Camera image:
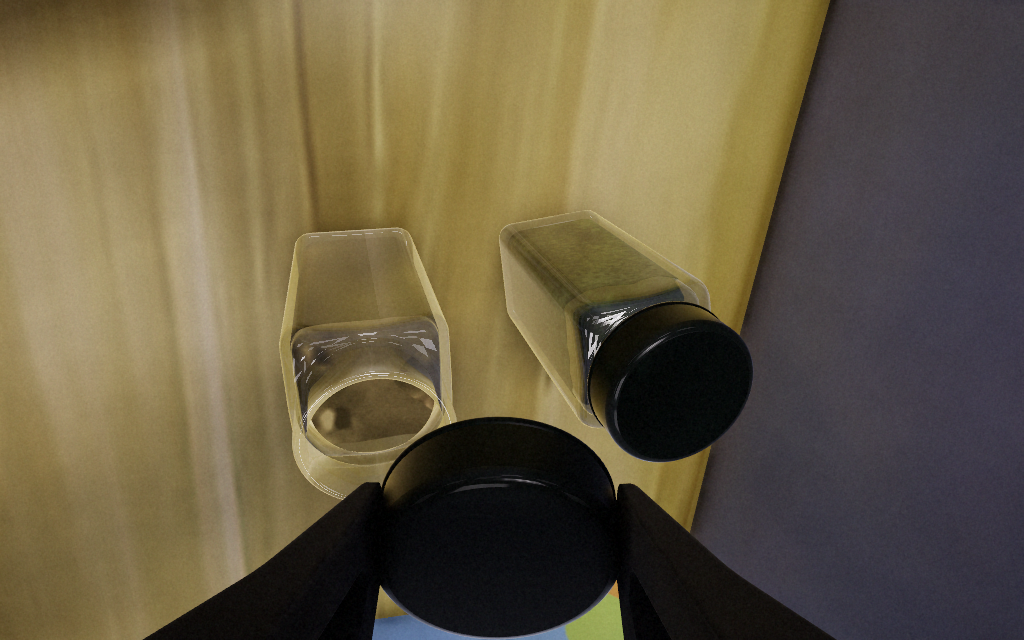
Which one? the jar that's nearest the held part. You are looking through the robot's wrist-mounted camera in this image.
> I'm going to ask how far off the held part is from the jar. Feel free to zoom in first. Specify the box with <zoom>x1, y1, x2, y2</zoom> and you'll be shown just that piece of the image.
<zoom>180, 100, 720, 640</zoom>
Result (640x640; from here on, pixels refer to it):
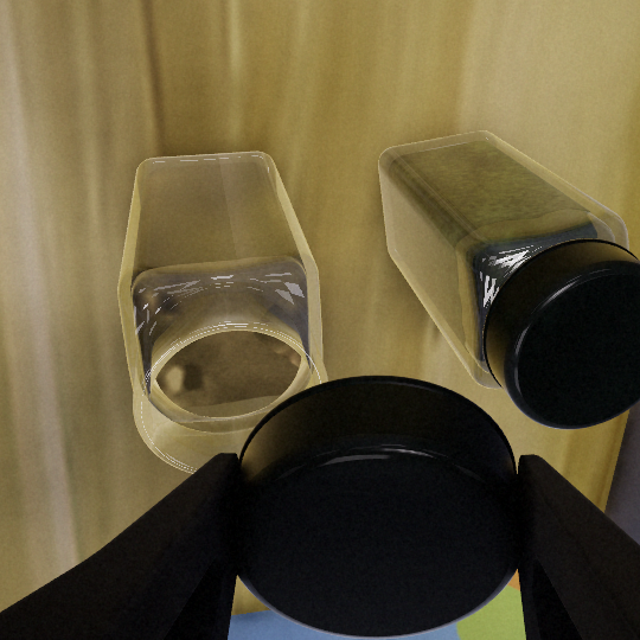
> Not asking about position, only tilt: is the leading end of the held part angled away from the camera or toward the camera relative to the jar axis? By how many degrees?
toward, 4°
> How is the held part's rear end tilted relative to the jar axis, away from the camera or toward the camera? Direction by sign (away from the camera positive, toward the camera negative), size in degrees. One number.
4
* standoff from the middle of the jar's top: 34.1 mm
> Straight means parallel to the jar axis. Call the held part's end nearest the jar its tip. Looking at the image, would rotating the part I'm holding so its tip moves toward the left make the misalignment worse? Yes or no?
No
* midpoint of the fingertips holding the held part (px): [378, 485]
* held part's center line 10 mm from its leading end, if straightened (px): [394, 528]
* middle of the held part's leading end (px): [377, 481]
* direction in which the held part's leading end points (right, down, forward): [-0.02, -0.51, 0.86]
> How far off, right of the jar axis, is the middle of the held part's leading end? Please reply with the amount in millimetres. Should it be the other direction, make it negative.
20.7
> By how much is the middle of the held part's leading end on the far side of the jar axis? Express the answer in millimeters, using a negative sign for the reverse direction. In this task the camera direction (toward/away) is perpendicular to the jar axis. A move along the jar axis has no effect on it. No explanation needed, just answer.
-2.7
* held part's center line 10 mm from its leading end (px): [377, 534]
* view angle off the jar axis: 35°
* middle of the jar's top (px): [234, 403]
